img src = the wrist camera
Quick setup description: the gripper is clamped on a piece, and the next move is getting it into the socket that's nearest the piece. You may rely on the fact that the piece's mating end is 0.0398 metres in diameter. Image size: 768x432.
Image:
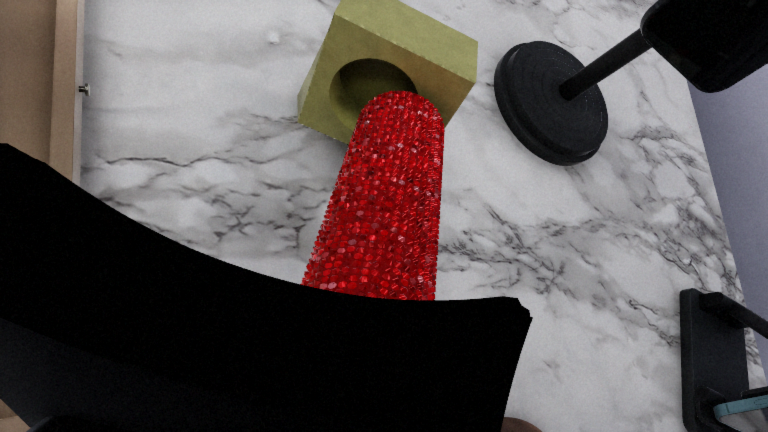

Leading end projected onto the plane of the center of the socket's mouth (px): [402, 122]
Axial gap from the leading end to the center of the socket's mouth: 3.8 mm
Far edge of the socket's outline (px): [365, 136]
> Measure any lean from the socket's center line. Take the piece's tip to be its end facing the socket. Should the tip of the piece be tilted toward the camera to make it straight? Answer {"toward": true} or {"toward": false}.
{"toward": true}
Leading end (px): [401, 127]
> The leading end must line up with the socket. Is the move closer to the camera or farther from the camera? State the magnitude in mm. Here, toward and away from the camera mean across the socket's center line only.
6.8 mm closer
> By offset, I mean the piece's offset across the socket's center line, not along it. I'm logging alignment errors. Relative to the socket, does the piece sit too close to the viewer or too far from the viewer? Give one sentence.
It sits too far from the viewer.
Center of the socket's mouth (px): [373, 101]
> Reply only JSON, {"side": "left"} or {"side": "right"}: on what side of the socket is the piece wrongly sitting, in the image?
{"side": "right"}
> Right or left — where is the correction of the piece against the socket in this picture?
Left
